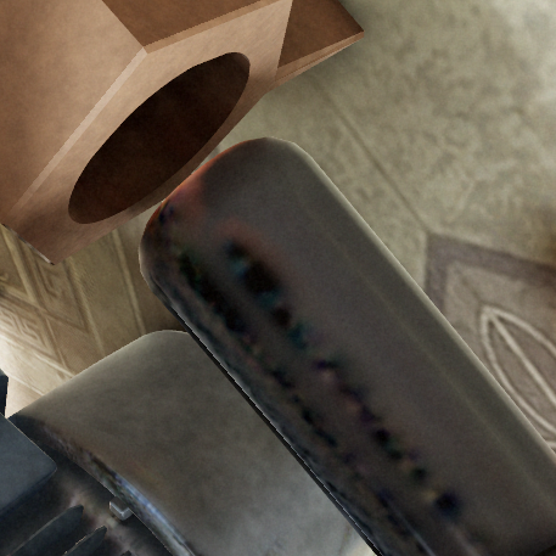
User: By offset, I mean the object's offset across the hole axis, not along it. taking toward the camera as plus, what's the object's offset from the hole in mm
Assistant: -5.1 mm
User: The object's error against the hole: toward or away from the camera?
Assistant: Away
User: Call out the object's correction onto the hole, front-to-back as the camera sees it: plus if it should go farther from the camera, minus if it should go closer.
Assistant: -5.1 mm
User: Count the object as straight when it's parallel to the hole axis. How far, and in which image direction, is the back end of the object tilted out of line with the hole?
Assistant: 2° to the left
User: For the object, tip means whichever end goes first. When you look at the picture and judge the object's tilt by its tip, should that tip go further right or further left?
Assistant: The tip should go further left.
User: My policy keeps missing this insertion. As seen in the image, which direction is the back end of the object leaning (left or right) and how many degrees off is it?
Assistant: Left, 2 degrees
